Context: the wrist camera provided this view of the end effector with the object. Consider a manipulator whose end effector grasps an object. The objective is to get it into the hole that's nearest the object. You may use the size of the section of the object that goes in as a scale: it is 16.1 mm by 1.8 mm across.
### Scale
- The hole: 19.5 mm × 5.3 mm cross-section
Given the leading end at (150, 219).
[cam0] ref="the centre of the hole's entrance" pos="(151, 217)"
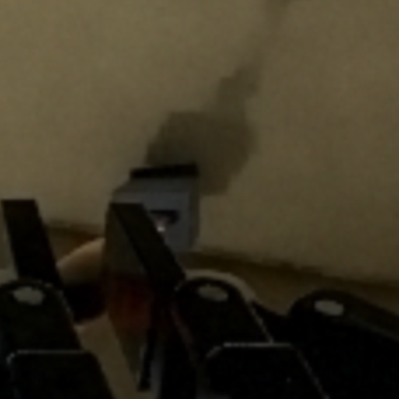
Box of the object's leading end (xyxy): [129, 217, 171, 221]
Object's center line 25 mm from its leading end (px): (140, 229)
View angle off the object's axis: 11°
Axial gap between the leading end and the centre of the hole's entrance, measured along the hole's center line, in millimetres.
Unclear when looking along the axis: about 0 to 31 mm. A side view would settle it.
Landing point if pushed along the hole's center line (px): (154, 214)
